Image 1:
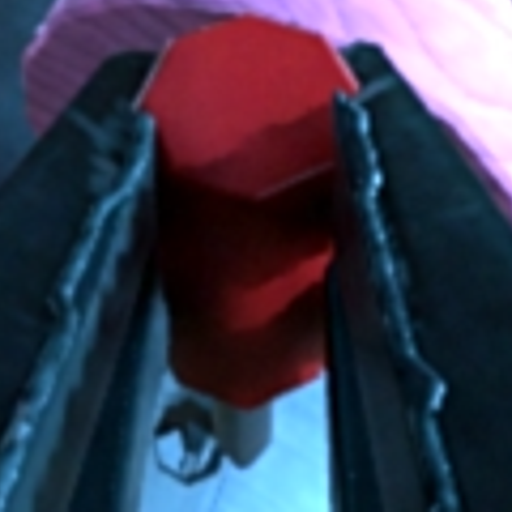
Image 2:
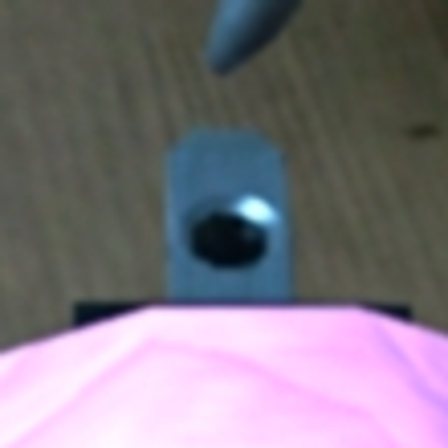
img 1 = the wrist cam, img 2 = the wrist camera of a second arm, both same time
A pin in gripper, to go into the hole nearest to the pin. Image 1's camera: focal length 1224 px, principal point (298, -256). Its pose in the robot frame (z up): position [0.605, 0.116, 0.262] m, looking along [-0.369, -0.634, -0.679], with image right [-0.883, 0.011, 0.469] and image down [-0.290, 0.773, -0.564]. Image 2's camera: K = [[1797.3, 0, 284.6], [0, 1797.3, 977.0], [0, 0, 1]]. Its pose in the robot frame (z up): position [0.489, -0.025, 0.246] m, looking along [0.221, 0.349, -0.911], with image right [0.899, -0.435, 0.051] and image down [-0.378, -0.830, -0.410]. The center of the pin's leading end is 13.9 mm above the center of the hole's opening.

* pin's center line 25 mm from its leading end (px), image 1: (246, 328)
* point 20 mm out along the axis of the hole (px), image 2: (236, 35)

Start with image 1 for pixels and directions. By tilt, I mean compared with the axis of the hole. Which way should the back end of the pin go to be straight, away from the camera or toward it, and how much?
Away from the camera, 19 degrees.

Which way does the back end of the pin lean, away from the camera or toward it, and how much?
Toward the camera, 19 degrees.
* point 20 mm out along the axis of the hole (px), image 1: (275, 396)

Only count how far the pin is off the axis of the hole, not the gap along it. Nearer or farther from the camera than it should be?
nearer
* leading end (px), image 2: (216, 65)
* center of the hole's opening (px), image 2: (230, 232)
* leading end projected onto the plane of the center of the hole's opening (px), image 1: (184, 479)

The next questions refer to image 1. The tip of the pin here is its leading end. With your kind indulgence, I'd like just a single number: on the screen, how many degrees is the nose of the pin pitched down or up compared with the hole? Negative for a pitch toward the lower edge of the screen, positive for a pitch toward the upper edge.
-21°

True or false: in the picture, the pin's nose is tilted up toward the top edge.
False
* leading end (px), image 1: (243, 457)
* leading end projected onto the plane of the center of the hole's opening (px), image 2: (214, 199)

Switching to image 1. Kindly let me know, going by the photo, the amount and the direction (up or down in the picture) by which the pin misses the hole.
Down, 4 mm
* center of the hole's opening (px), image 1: (190, 434)

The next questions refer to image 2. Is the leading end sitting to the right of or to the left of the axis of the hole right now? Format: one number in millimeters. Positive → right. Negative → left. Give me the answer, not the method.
-2

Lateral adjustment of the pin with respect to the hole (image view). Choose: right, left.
Right

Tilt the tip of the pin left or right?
Right

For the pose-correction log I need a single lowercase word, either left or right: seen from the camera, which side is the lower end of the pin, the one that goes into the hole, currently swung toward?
left
